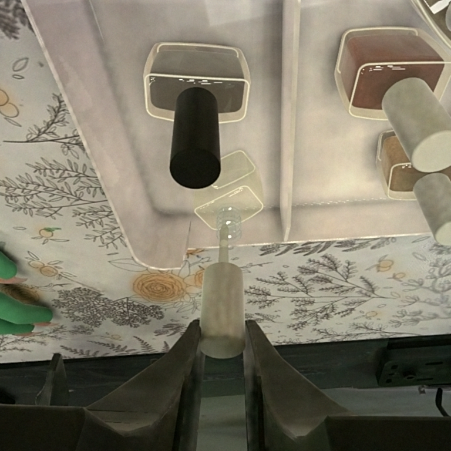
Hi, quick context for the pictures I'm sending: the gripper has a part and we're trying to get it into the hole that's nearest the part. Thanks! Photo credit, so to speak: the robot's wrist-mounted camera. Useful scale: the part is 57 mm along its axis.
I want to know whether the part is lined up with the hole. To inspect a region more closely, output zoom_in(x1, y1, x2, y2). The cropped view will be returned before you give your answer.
zoom_in(170, 190, 270, 290)
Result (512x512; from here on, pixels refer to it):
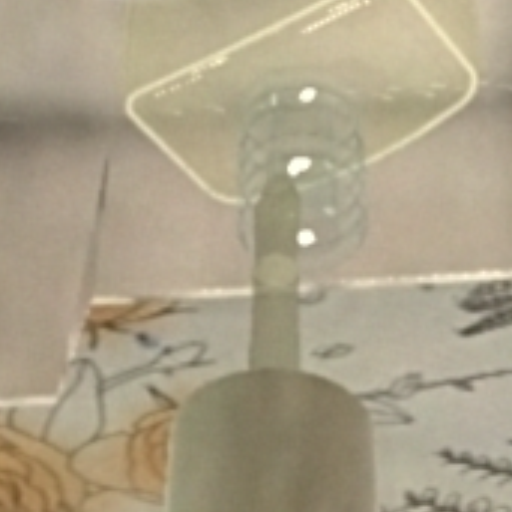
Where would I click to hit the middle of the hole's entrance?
(303, 236)
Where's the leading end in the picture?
(277, 184)
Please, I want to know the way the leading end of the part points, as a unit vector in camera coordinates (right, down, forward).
[0.01, -0.69, 0.73]
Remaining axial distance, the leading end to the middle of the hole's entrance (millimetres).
0.5 mm
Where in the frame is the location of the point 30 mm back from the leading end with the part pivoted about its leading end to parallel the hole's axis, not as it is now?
(279, 485)
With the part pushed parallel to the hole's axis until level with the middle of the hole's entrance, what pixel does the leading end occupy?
(277, 180)
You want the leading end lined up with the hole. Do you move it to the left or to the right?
right
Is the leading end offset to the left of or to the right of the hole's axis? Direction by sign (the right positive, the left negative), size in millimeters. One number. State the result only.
-2.1
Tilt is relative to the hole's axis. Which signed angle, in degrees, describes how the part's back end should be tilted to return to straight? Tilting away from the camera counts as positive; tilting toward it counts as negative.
+4°
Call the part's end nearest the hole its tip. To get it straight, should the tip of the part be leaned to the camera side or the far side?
Lean it 4° to the camera side.
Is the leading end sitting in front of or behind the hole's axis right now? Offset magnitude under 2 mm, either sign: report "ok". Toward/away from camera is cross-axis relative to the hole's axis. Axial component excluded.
in front
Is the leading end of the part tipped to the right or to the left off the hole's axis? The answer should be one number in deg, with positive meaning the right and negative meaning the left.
1
